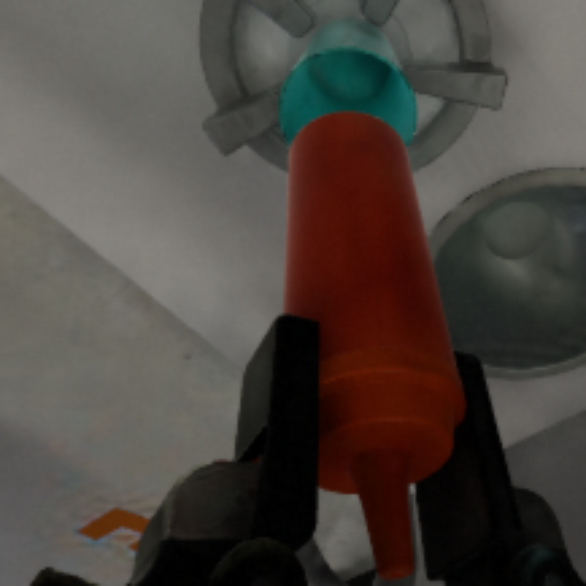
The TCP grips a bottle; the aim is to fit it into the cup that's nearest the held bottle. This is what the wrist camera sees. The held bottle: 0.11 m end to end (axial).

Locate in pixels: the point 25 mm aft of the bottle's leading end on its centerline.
(349, 215)

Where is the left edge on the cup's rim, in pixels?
(281, 111)

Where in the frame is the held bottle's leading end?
(349, 158)

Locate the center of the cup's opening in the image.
(348, 116)

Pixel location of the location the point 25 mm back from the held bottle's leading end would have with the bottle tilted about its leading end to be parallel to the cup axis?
(347, 200)

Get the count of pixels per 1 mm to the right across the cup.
2.9

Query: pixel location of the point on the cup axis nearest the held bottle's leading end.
(346, 159)

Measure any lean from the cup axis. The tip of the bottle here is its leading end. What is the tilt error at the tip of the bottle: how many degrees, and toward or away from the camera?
12° toward the camera

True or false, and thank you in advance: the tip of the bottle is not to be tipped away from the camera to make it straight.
False

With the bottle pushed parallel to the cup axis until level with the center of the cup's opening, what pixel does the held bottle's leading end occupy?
(350, 116)

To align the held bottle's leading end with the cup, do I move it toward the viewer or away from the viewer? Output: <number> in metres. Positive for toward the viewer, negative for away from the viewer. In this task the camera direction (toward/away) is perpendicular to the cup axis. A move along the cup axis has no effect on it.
-0.0001

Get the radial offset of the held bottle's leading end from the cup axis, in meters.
0.0006
